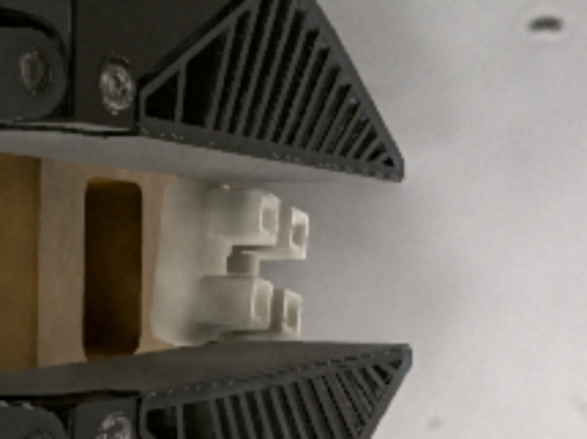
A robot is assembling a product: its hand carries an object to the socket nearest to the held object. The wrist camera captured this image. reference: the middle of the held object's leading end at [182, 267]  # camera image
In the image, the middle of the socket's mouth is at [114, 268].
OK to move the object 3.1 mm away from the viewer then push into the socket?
No. Tilt the object's back end 8° away from the viewer, pivoting on its leading end. Twist it 12° anticlockwise, as seen from its back end. Then make that move, and slide it straight in.
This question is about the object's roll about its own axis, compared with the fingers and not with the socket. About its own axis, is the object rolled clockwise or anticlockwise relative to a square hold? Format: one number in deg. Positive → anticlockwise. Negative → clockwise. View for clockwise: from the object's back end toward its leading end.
-11
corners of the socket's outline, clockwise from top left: [85, 175], [143, 183], [140, 352], [82, 363]
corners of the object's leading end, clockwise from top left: [159, 174], [217, 204], [202, 354], [141, 337]
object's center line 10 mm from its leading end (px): [252, 267]
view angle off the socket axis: 69°
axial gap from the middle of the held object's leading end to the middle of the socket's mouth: 10.2 mm
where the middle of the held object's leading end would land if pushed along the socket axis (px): [105, 267]
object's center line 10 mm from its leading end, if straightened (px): [256, 267]
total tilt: 8°
